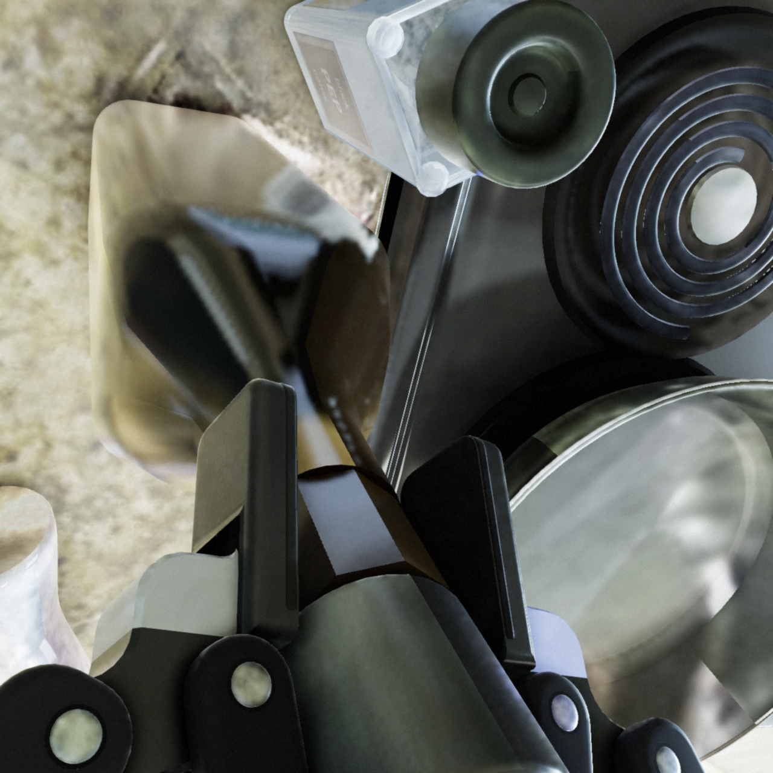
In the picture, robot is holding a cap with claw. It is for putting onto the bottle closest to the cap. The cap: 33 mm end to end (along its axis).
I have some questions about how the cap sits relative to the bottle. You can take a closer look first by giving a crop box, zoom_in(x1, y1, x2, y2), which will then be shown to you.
zoom_in(180, 413, 540, 773)
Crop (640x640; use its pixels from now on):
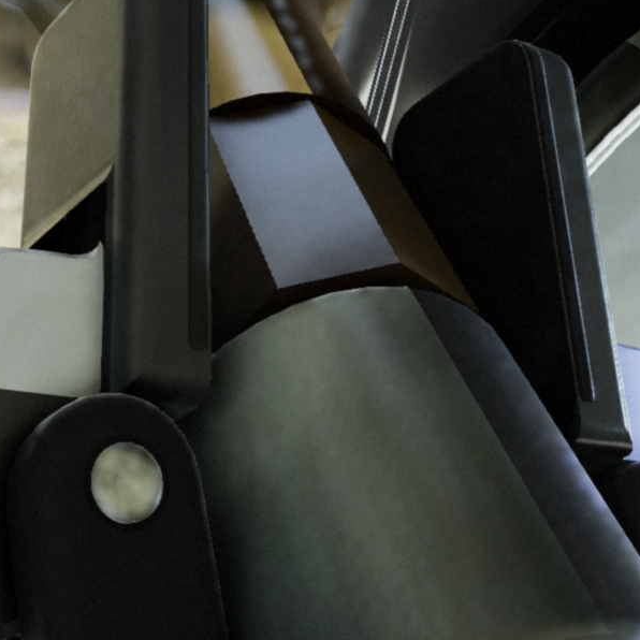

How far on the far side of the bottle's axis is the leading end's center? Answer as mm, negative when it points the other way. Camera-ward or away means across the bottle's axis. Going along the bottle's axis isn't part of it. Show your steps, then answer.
Leading end at (328, 433), bottle at (341, 393)
Gap along the axis ≈ 3.1 mm
Pushed straight on, it lands at (316, 406)
Its miss has a component of 1.4 px to the far side
Scale that way ≈ 9.01 px/mm
Offset = 1.4 / 9.01 = 0.2 mm
=> 0.2

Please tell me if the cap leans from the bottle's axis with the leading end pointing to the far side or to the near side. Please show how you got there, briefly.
If it were straight, the cap would be seen about 46° from end-on
It's seen about 50° from end-on
Its tail end leans 50 - 46 = 4° to the far side, so its leading end points to the near side
=> near side

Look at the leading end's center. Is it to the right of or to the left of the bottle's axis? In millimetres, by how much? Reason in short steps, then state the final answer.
Leading end at (328, 433), bottle at (341, 393)
Gap along the axis ≈ 3.1 mm
Pushed straight on, it lands at (316, 406)
Its miss has a component of 28.1 px left
Scale that way ≈ 12.54 px/mm
Offset = 28.1 / 12.54 = 2.2 mm
=> 2.2 mm left
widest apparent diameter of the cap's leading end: 396 px
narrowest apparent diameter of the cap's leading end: 263 px
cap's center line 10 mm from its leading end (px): (373, 532)
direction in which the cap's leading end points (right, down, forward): [-0.35, -0.45, 0.82]
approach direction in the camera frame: [-0.31, -0.42, 0.85]
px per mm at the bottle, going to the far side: 9.0
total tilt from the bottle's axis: 3°
